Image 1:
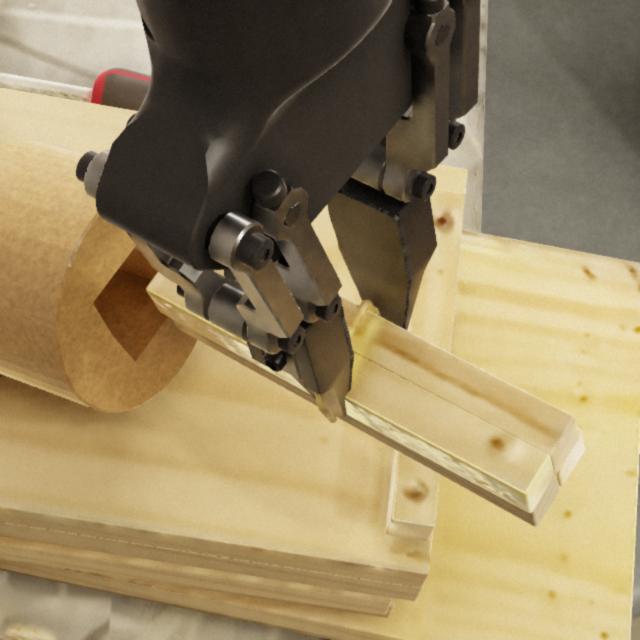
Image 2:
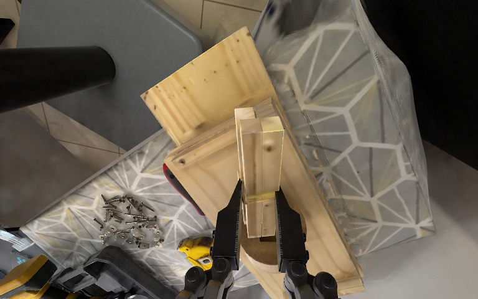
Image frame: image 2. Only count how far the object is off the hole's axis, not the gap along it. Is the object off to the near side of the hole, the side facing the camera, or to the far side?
far
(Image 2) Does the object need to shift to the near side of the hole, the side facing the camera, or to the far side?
near
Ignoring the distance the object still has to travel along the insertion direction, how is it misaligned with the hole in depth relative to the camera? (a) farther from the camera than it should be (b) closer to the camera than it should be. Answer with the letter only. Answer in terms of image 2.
a
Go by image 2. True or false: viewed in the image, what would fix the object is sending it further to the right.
True
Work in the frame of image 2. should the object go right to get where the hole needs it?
yes
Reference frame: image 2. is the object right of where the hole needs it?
no
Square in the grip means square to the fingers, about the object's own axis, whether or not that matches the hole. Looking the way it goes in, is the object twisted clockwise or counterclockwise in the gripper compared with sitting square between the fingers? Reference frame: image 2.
It's twisted counterclockwise in the gripper.
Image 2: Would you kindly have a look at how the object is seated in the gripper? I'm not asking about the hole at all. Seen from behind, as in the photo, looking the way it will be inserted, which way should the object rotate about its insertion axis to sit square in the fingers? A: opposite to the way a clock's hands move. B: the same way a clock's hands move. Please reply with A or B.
B
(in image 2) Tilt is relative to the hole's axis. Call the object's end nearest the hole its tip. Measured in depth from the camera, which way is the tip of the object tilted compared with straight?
Toward the camera
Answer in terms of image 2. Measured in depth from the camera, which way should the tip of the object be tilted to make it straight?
Away from the camera
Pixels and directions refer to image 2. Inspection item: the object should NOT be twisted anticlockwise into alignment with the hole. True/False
True
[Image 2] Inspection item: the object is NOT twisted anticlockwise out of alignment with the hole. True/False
False
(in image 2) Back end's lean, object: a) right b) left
a
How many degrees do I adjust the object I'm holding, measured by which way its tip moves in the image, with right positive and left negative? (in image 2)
7°
